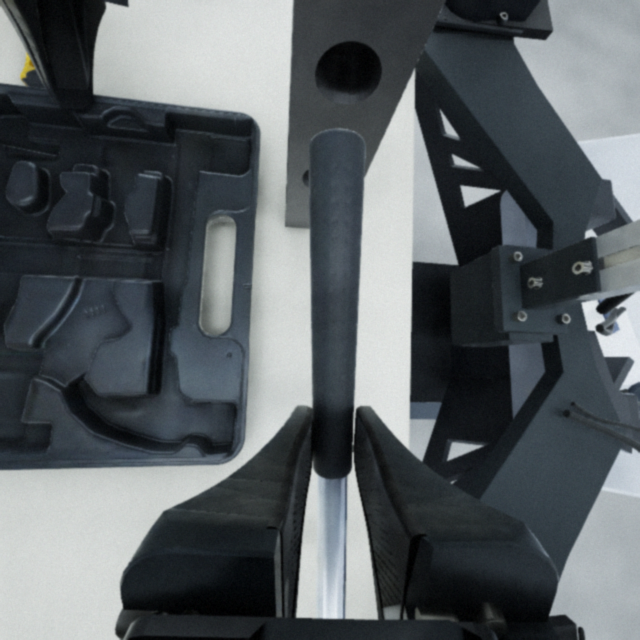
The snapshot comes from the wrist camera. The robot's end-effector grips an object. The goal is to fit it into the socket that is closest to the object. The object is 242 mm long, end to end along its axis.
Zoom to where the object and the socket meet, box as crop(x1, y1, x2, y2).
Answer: crop(190, 0, 560, 370)
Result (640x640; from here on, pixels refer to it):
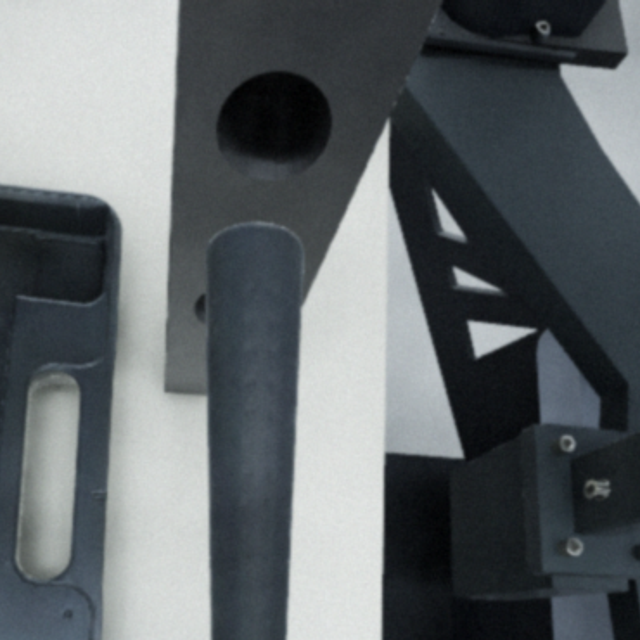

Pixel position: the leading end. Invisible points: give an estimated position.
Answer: (254, 247)

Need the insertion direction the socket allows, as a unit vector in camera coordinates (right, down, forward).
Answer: [0.01, -0.99, 0.14]

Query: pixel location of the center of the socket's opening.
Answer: (273, 132)

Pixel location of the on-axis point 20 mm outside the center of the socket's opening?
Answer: (274, 206)

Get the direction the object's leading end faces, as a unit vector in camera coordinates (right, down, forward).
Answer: [0.02, -1.00, -0.03]

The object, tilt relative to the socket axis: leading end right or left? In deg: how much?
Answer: right, 1.1 deg

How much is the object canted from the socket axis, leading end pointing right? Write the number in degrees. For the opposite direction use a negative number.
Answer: 1.1

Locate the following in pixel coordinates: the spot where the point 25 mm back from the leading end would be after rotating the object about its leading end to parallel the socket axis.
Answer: (254, 350)

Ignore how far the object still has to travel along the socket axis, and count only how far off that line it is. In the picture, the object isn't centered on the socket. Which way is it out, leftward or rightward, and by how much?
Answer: Leftward, 4.6 mm

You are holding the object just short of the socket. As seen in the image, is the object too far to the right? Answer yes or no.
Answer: No

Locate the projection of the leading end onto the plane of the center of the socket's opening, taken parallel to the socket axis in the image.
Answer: (254, 122)

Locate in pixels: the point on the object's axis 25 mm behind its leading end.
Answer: (252, 358)

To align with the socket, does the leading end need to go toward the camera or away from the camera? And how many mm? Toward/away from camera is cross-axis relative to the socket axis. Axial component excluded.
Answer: away, 2.9 mm

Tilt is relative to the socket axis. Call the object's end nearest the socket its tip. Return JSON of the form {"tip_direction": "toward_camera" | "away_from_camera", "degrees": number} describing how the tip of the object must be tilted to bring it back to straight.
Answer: {"tip_direction": "away_from_camera", "degrees": 9.9}
